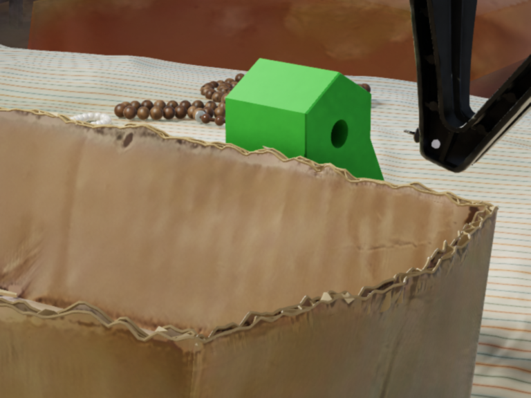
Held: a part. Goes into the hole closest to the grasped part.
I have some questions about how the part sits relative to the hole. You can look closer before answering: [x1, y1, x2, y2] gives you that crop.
[280, 50, 470, 240]
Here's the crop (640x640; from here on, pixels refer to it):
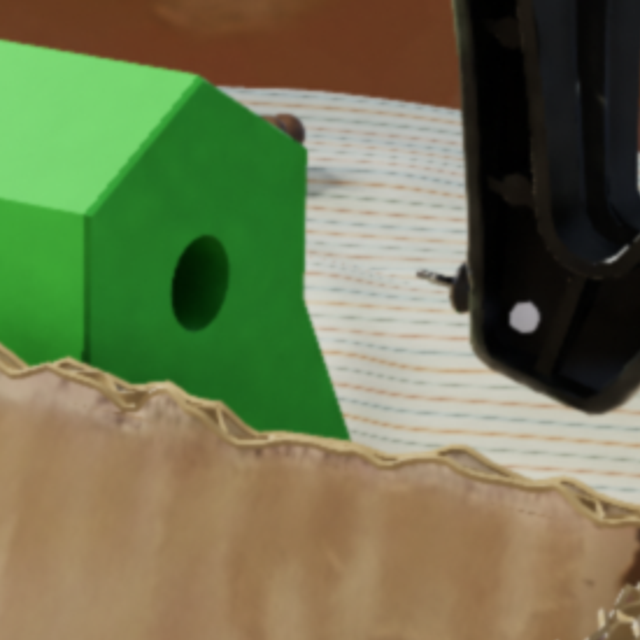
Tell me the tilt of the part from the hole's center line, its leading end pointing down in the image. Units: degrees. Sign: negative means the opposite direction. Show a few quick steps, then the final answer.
Leading end at [417, 272]
10 mm back along its center line: [511, 299]
If it were straight, that would be at [512, 291]
The difference has a component of 8.2 px down in the image
At about 11.47 px/mm, that's 8.2 / 11.47 = 0.7 mm
Its rear end leans asin(0.7 / 10) = 4° that way, so its leading end points up in the image
=> -4
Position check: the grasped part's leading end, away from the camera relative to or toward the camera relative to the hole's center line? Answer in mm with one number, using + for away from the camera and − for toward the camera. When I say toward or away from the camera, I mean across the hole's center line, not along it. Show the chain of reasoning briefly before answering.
Leading end at [417, 272], hole at [200, 283]
Gap along the axis ≈ 27.0 mm
Pushed straight in, it lands at [172, 224]
Its miss has a component of 38.6 px toward the camera
Scale that way ≈ 6.26 px/mm
Offset = 38.6 / 6.26 = 6.2 mm
=> -6.2
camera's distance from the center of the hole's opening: 50.8 cm
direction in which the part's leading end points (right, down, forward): [-0.77, -0.26, 0.58]
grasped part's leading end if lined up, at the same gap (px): [443, 332]
